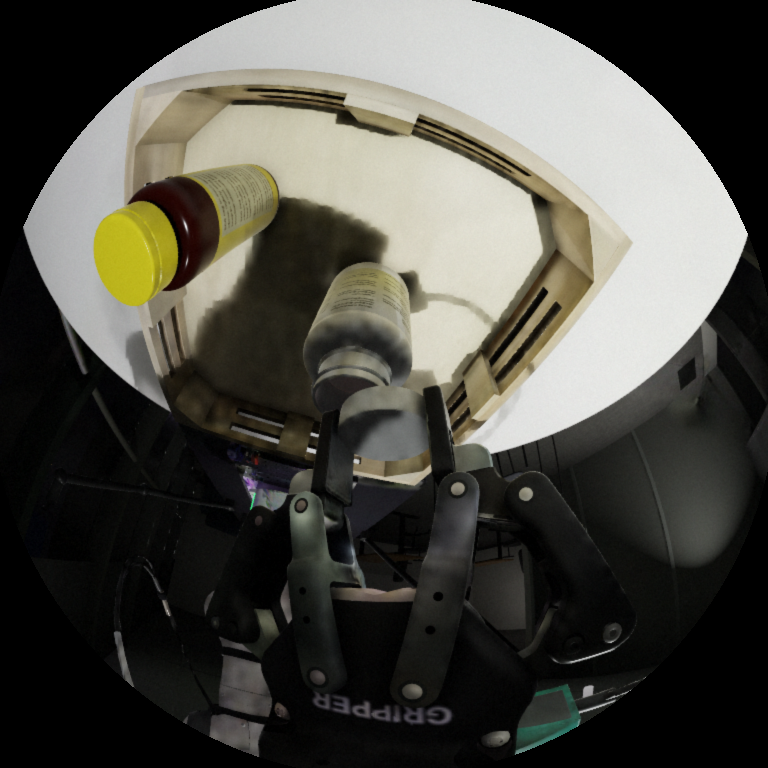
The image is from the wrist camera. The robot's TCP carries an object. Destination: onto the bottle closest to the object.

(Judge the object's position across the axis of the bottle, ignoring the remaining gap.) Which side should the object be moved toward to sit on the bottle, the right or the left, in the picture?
left
